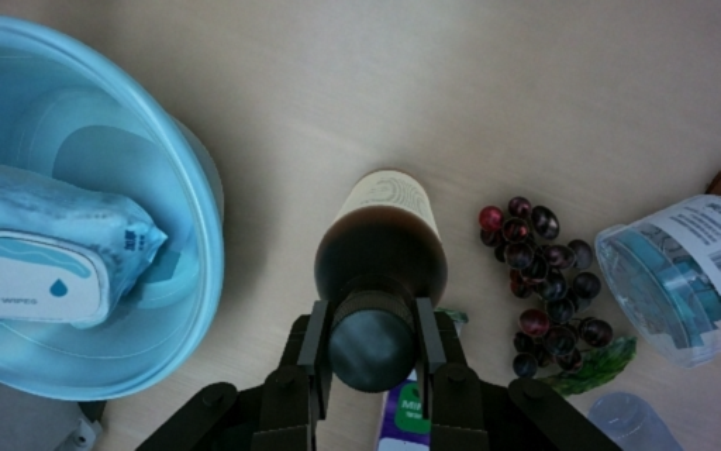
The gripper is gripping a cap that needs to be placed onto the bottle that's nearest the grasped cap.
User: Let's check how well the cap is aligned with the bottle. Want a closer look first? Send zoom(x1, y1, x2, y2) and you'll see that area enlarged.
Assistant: zoom(280, 240, 430, 390)
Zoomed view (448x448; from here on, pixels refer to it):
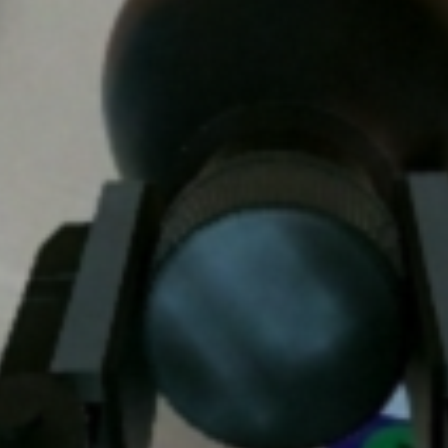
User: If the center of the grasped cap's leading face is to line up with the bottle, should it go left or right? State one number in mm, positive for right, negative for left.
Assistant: 0
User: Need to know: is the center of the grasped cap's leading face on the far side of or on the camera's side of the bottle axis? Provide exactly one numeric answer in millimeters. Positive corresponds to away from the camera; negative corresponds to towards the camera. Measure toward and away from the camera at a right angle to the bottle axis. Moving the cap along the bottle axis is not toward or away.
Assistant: 0
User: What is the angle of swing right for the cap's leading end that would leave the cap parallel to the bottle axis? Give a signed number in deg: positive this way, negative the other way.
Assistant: 2
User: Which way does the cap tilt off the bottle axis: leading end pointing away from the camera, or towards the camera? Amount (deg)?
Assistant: away, 9°
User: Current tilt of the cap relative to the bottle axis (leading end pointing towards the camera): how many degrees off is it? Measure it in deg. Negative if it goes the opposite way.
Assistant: -9
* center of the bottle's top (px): [284, 212]
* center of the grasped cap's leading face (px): [278, 269]
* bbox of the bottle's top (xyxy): [165, 104, 404, 313]
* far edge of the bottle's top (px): [271, 313]
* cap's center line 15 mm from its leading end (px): [276, 325]
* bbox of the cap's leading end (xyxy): [154, 149, 404, 385]
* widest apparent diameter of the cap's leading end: 251 px
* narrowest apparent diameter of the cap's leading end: 234 px
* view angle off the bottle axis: 30°
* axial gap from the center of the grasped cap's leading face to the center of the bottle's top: 14 mm
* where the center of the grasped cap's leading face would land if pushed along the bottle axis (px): [285, 213]
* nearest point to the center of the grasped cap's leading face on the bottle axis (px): [277, 267]
